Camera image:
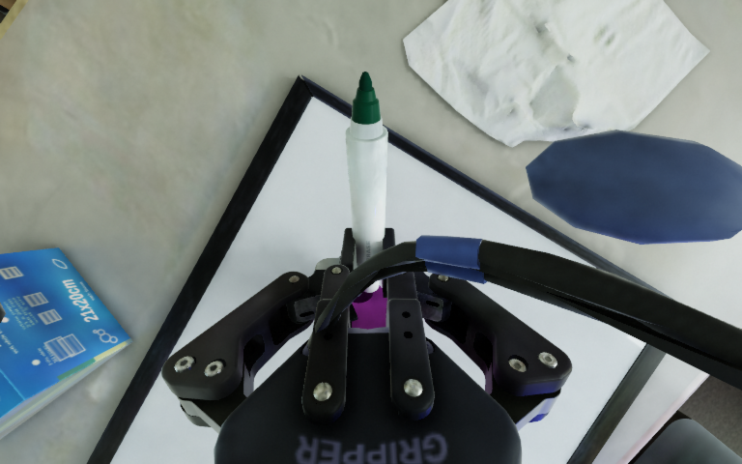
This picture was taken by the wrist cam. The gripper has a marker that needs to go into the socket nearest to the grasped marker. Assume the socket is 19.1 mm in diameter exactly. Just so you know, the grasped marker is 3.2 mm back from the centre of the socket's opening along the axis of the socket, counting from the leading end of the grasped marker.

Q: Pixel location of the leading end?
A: (369, 285)
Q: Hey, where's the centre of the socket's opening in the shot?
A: (358, 293)
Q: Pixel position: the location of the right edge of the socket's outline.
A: (372, 292)
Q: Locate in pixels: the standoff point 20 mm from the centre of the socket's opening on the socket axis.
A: (358, 269)
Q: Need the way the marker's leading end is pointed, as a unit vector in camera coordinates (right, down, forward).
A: [0.01, 0.69, 0.72]
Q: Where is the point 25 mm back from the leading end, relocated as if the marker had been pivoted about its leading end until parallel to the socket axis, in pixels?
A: (369, 255)
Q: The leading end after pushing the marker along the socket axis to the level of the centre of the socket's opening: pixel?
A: (369, 288)
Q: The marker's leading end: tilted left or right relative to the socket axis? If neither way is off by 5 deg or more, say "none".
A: none
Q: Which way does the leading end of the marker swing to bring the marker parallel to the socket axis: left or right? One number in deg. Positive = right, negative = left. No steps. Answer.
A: -1
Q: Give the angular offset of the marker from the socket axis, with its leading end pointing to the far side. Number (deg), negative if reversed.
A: 16
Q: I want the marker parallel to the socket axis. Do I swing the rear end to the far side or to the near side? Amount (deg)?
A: 16 deg to the far side
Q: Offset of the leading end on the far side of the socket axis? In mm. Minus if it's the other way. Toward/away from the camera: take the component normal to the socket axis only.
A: 4.1
